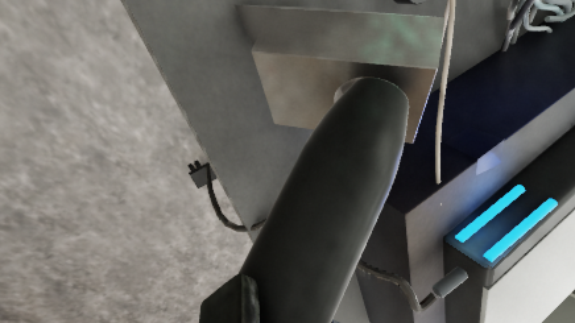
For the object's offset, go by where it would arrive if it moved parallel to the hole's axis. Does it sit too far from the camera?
No.
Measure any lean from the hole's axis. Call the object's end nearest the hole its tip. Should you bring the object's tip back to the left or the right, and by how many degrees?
The left, 12°
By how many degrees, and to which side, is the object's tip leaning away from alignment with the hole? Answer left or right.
12 degrees, right
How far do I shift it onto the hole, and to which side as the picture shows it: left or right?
4 mm to the left
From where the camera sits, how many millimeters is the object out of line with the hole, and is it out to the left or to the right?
4 mm, to the right
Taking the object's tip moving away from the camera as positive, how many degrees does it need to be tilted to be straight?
12°
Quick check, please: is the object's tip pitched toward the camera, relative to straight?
Yes
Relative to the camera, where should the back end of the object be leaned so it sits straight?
Toward the camera
